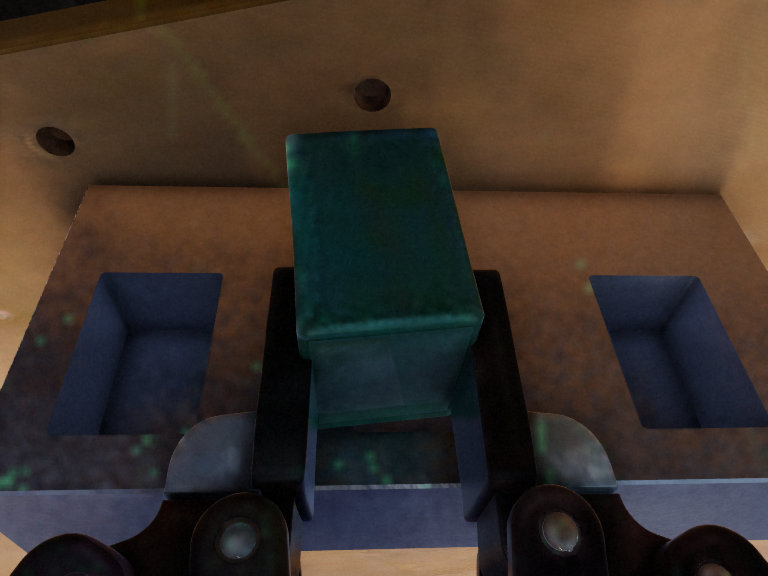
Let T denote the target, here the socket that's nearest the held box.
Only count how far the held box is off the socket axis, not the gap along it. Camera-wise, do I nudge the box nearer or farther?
farther

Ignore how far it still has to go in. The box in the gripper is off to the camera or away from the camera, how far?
To the camera, 3 mm.

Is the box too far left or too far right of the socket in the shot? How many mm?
Left, 10 mm

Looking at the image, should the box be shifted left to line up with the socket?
No

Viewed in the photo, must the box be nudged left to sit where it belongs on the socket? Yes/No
No

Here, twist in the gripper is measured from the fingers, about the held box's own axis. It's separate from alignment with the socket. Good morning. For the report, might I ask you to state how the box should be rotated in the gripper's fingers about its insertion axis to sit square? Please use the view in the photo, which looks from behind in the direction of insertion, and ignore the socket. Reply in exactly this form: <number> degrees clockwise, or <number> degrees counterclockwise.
5 degrees clockwise

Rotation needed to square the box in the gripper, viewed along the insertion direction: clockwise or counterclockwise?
Clockwise

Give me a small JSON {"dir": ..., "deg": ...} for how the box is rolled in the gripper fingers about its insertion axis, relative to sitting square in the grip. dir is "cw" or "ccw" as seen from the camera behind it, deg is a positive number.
{"dir": "ccw", "deg": 5}

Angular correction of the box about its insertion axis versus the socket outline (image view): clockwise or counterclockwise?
clockwise

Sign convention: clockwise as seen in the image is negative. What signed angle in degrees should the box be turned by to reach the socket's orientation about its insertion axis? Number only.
-5

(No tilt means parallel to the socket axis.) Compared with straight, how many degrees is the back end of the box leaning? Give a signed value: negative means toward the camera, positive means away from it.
-6°

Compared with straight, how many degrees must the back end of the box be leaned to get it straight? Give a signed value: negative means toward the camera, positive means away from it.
+6°
